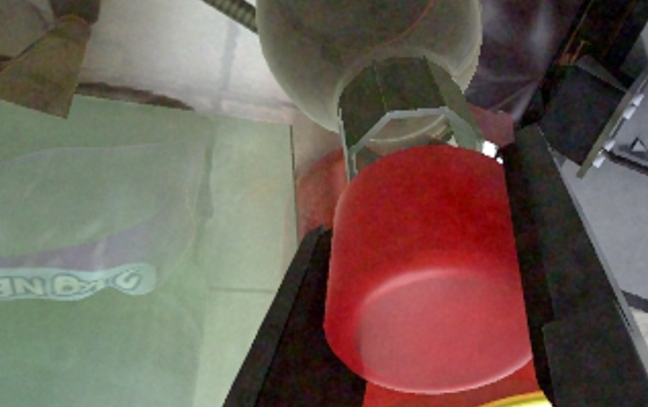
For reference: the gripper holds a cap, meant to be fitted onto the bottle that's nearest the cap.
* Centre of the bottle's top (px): [417, 167]
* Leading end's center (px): [432, 214]
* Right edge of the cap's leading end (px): [523, 194]
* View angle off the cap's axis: 44 degrees
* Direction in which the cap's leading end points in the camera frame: [-0.08, -0.58, 0.81]
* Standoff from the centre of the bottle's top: 11.1 mm
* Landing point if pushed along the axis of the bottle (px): [419, 174]

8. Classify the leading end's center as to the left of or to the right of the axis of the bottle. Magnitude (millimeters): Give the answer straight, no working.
0.0 mm

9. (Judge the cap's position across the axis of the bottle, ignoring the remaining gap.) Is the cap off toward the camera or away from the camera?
away from the camera

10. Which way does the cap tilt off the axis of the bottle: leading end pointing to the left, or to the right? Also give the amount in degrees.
9 degrees right

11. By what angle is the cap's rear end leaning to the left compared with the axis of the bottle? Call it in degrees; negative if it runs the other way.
+9
